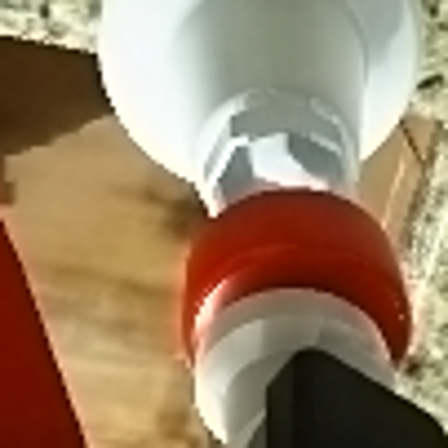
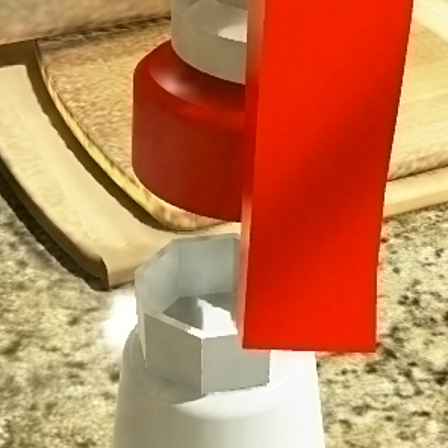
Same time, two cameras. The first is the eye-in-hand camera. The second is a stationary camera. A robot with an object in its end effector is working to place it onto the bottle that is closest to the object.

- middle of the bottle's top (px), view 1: (282, 196)
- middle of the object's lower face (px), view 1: (291, 279)
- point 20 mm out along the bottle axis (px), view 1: (290, 254)
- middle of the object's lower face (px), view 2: (243, 163)
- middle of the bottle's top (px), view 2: (219, 281)
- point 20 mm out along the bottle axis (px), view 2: (220, 173)
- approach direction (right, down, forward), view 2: [-0.03, 0.78, 0.63]
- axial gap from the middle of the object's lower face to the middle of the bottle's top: 0.020 m
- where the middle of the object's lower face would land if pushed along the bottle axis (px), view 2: (240, 270)
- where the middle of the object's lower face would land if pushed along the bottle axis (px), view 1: (283, 220)
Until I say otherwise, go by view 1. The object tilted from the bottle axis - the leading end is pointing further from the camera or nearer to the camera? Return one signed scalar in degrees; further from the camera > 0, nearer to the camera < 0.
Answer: -4
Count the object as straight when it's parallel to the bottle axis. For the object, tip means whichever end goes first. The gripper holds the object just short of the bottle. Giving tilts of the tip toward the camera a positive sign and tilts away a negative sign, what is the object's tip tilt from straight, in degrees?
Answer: +4°
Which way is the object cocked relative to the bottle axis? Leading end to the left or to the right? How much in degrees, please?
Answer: right, 1 degree
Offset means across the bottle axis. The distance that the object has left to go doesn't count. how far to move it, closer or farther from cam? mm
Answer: closer, 5 mm
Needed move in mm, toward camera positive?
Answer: 5 mm
